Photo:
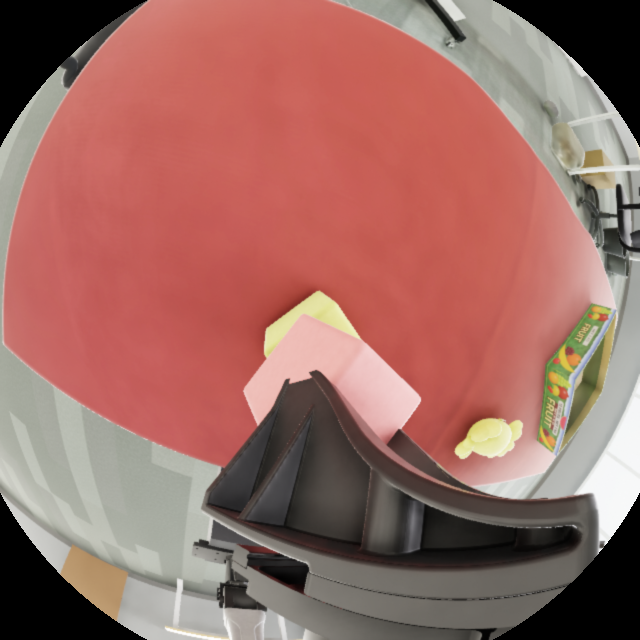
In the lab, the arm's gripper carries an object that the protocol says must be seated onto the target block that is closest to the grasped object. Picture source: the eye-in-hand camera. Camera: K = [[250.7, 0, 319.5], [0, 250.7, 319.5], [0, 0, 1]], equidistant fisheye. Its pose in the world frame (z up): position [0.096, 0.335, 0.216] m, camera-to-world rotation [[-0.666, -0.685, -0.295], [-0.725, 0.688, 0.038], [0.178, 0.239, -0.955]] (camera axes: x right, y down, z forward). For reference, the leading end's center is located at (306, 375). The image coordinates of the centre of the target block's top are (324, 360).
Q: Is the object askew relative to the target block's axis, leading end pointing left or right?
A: Left

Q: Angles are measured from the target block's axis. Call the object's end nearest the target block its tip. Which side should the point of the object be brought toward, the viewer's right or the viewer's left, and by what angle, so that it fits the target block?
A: The viewer's right, 16°

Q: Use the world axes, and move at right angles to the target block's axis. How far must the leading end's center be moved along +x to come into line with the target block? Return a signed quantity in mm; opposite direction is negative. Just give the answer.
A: -6.4

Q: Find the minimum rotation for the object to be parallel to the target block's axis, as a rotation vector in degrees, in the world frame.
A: [-12, 11, 0]

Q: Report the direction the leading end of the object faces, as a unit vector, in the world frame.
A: [0.18, 0.21, -0.96]

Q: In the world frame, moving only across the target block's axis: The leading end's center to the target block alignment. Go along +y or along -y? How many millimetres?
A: -y, 13.4 mm

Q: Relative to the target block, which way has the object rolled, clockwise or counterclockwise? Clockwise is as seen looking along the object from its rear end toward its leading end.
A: Counterclockwise

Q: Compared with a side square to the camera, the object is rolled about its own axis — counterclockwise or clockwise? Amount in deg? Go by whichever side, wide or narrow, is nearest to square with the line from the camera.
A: Counterclockwise, 9°

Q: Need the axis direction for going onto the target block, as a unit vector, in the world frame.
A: [0.00, 0.00, -1.00]

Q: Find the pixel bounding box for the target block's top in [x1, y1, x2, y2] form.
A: [263, 301, 378, 410]

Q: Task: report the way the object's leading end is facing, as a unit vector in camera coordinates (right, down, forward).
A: [-0.45, -0.21, 0.87]

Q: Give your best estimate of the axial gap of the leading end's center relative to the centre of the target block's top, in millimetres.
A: 12.3 mm

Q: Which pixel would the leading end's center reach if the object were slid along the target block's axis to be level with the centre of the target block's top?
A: (304, 368)
